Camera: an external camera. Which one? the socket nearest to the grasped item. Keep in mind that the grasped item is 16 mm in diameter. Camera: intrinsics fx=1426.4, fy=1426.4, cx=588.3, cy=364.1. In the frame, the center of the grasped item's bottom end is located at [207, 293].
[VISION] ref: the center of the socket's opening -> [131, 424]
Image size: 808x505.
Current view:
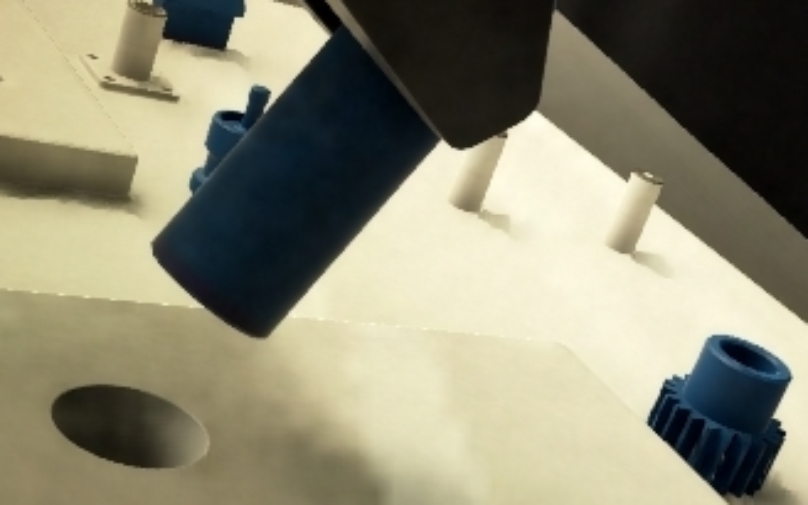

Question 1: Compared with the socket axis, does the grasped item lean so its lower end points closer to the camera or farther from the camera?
Closer
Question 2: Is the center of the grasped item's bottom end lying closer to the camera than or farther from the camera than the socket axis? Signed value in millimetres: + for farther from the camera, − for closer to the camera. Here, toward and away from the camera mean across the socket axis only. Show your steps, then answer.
Lower end at [207, 293], socket at [131, 424]
Gap along the axis ≈ 15.8 mm
Pushed straight in, it lands at [169, 415]
Its miss has a component of 19.2 px farther from the camera
Scale that way ≈ 4.36 px/mm
Offset = 19.2 / 4.36 = 4.4 mm
Answer: 4.4
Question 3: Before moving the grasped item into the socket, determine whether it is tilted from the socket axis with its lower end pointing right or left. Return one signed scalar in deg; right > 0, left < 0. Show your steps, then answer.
Lower end at [207, 293]
30 mm back along its center line: [388, 87]
If it were straight, that would be at [287, 36]
The difference has a component of 114.0 px right
At about 9.72 px/mm, that's 114.0 / 9.72 = 11.7 mm
Its top leans asin(11.7 / 30) = 23° that way, so its lower end points left
Answer: -23
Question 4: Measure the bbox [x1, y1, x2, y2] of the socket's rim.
[53, 384, 208, 467]
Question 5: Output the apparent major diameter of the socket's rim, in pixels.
159
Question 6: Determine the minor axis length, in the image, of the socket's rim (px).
75
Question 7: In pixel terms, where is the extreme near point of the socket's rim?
[119, 462]
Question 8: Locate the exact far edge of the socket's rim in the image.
[143, 390]
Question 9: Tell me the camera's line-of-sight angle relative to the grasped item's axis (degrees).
80
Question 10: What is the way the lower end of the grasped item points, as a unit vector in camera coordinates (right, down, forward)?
[-0.67, 0.74, 0.04]
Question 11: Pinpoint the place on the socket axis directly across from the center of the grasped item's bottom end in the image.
[169, 299]
